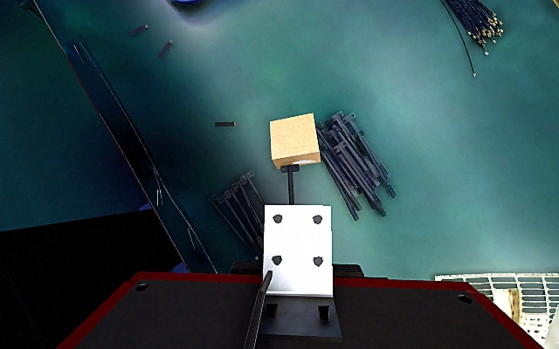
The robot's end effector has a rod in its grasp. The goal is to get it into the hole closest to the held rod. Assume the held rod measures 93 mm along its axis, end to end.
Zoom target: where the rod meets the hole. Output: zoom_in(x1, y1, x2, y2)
zoom_in(240, 130, 340, 230)
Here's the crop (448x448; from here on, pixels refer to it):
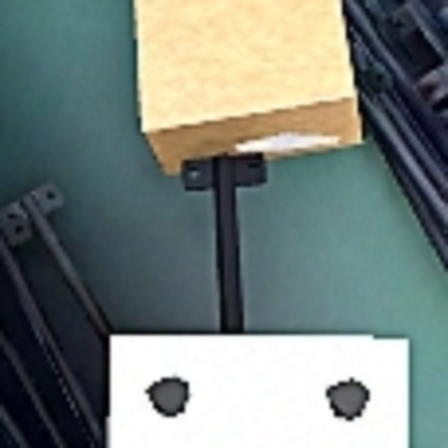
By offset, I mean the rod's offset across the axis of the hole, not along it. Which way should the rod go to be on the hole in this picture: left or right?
right
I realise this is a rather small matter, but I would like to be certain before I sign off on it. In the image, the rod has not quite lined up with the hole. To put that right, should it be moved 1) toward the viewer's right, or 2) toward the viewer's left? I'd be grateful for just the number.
1
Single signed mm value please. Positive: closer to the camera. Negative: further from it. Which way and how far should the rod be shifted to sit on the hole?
-2.6
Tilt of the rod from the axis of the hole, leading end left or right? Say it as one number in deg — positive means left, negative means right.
-1.8
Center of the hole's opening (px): x=286, y=142
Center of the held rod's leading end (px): x=222, y=156
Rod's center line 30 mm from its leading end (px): x=229, y=281
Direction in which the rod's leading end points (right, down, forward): [-0.02, -0.88, 0.48]
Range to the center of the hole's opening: 22.6 cm
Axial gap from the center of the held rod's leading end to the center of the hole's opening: 3.4 mm
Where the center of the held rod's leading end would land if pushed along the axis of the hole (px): x=221, y=143
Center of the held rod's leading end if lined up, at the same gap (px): x=287, y=155
